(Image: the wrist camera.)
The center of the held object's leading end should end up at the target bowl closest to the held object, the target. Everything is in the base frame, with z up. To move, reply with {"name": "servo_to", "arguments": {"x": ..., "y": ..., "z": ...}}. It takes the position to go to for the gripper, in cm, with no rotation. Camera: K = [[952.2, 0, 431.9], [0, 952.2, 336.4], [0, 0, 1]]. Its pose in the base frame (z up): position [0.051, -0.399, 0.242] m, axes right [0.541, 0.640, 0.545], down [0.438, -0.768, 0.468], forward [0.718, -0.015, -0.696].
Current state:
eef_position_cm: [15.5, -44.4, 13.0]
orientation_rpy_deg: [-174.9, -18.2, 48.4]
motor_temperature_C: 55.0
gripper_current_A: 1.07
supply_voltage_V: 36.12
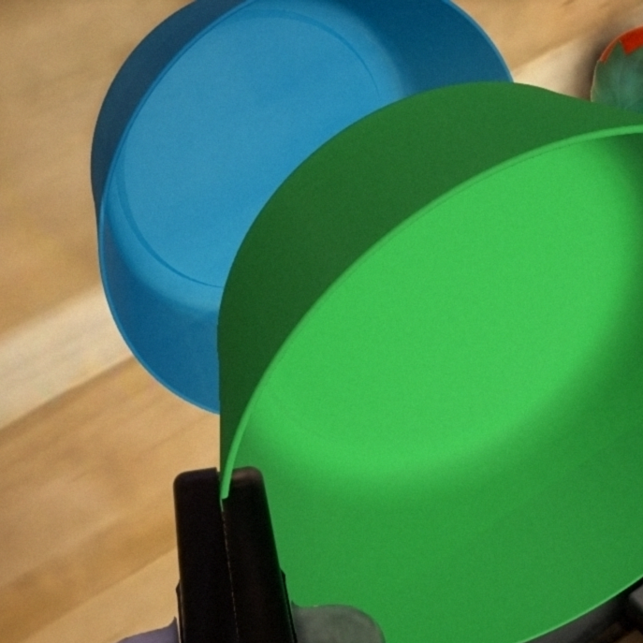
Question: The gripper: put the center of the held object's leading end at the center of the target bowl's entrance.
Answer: {"name": "servo_to", "arguments": {"x": 16.0, "y": -44.5, "z": 7.9}}
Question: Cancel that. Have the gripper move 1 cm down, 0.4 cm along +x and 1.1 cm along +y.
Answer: {"name": "servo_to", "arguments": {"x": 15.9, "y": -43.3, "z": 12.0}}
